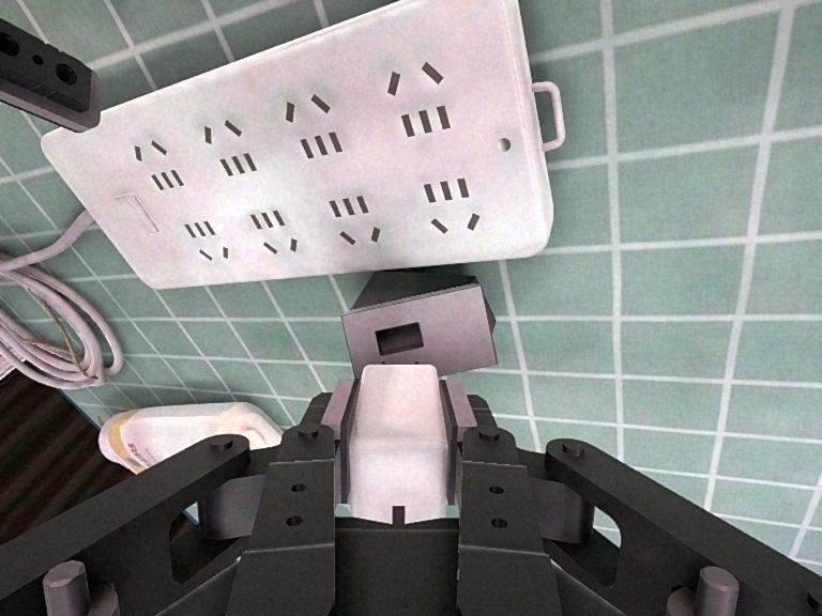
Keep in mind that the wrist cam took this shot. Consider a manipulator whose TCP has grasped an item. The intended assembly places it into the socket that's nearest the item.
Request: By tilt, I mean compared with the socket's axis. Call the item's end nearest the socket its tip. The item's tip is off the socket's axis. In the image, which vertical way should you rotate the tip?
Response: Down

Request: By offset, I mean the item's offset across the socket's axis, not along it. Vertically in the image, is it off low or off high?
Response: Low

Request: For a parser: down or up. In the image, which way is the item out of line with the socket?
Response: down

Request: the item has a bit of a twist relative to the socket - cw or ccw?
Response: cw

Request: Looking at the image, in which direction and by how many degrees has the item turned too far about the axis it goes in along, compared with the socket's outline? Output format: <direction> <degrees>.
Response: clockwise 12.5
